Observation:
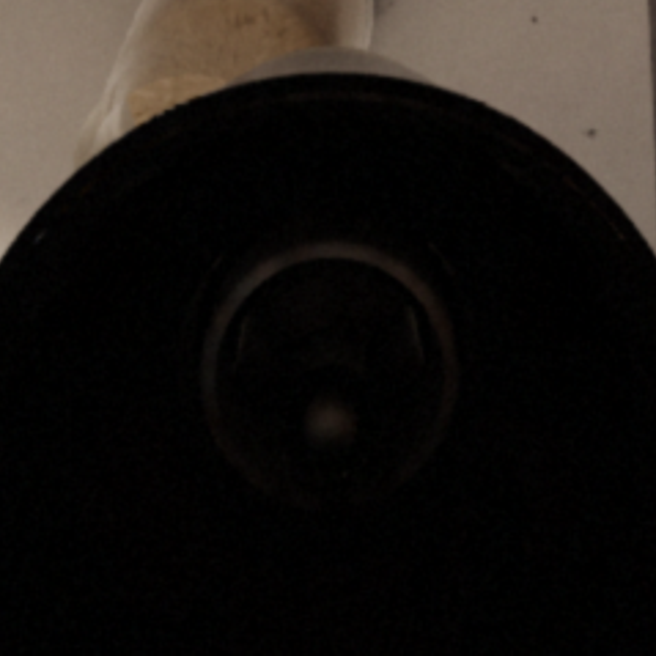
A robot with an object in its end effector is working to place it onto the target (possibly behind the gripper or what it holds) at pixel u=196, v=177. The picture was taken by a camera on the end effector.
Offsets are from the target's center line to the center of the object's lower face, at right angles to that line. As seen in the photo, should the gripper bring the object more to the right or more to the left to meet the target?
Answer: It should bring it more to the left.
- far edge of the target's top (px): (172, 288)

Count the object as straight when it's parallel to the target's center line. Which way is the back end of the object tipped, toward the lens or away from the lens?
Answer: Toward the lens
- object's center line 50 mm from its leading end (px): (330, 437)
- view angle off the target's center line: 33 deg
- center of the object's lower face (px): (329, 198)
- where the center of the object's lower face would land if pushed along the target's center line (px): (330, 179)
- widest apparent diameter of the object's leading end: 310 px
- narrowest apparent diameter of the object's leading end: 299 px
